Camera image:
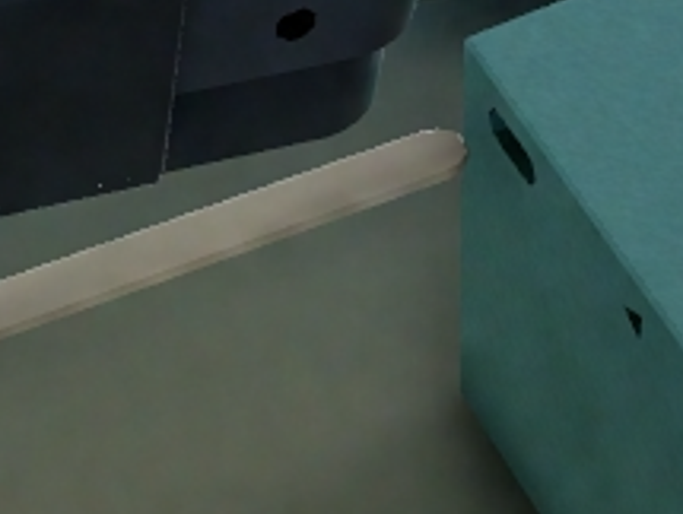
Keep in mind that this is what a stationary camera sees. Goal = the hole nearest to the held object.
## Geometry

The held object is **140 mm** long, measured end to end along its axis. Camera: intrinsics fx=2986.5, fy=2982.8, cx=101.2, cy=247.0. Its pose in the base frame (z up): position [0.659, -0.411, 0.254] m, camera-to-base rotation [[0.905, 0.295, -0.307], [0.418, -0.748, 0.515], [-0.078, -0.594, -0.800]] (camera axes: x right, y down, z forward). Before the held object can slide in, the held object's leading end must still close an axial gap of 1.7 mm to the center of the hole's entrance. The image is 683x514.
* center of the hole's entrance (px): (512, 147)
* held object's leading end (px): (465, 144)
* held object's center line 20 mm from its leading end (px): (256, 219)
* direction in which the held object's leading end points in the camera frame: [0.94, -0.33, 0.12]
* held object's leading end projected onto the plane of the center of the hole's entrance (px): (483, 137)
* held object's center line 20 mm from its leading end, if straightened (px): (262, 226)

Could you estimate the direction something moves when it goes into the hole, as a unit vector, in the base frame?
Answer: [0.66, 0.75, 0.00]

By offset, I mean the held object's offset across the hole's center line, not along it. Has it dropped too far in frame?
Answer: No

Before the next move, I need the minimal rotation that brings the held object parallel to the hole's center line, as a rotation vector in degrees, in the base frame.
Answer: [-1, 1, 4]

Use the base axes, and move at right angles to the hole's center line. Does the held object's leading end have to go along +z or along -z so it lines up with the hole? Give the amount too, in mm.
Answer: +z, 4.3 mm

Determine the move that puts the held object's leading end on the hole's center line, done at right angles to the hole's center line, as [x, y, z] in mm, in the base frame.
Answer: [3.8, -3.4, 4.3]

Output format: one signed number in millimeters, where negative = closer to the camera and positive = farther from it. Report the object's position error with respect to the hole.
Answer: 6.4
